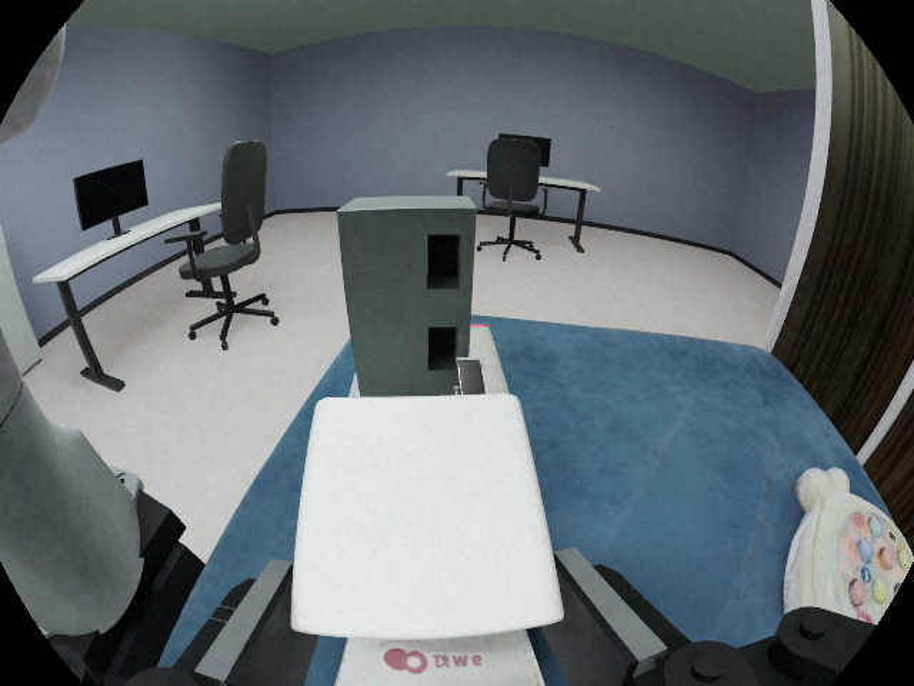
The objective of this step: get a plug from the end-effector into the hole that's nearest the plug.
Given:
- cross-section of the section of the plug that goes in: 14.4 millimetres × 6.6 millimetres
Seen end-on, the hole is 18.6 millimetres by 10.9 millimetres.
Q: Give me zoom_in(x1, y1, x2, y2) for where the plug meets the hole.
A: zoom_in(290, 190, 690, 590)
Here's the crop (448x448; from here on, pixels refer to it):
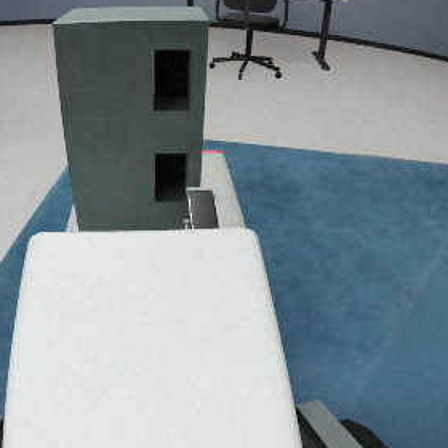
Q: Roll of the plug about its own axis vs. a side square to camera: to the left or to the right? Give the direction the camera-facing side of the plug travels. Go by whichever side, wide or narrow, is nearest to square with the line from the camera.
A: Right
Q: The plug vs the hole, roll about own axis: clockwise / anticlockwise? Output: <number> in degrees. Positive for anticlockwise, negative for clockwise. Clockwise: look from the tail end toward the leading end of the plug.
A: -0.7
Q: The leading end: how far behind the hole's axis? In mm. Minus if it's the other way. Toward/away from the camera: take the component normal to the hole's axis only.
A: -8.1
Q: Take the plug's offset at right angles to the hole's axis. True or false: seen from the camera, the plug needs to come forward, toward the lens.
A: False
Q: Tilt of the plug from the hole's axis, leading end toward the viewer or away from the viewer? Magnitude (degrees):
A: Toward, 13.6°
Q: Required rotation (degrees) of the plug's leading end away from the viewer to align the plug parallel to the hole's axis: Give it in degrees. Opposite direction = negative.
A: 13.6
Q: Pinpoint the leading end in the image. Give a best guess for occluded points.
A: (196, 204)
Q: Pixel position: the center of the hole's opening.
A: (170, 178)
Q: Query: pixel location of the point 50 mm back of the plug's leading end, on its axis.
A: (222, 400)
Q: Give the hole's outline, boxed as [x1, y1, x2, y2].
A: [153, 153, 188, 201]
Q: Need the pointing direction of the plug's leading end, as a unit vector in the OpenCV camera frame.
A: [-0.09, -0.71, 0.70]
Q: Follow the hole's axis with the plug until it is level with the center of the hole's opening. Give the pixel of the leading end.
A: (190, 155)
